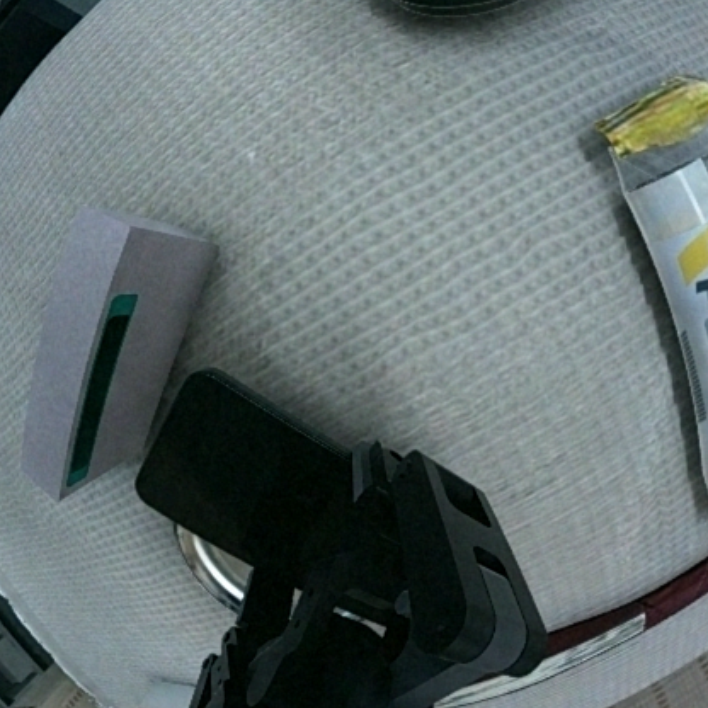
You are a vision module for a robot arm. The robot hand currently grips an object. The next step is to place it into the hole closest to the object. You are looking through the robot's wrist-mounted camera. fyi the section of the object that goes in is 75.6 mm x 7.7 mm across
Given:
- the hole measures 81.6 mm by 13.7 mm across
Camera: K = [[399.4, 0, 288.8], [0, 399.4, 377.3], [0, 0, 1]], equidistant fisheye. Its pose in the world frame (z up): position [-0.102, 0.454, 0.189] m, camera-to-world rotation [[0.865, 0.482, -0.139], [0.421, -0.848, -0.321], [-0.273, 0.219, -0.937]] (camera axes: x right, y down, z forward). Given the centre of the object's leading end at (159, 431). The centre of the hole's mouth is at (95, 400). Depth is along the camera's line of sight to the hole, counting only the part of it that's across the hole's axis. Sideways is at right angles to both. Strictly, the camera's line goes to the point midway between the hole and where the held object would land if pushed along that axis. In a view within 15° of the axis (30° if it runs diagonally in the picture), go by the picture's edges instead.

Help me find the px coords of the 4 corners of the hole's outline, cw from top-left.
(109, 316), (130, 314), (88, 464), (70, 474)

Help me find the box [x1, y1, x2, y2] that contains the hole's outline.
[70, 314, 130, 474]

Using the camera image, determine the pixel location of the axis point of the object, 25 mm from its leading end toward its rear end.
(210, 463)

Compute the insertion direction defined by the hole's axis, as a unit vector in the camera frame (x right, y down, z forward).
[-0.86, -0.48, 0.14]

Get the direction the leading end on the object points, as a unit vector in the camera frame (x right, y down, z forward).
[-0.85, -0.53, -0.07]

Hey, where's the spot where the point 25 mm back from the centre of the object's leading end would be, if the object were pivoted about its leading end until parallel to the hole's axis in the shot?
(208, 464)

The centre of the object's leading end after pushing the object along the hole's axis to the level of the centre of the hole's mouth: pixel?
(102, 392)

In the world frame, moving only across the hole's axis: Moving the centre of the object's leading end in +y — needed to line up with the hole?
no

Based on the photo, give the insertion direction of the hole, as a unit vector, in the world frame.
[-1.00, 0.00, 0.00]

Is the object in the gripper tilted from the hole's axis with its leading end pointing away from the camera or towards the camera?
towards

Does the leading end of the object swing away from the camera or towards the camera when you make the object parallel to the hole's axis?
away

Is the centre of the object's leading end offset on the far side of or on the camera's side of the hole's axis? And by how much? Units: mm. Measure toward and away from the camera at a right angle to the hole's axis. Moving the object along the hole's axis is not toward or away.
1.7 mm to the far side

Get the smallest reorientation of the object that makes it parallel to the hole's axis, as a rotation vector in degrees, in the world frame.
[0, -11, 7]

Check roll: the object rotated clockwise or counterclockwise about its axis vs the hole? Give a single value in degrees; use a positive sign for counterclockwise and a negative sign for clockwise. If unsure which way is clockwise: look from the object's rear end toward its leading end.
1

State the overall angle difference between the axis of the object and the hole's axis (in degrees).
13
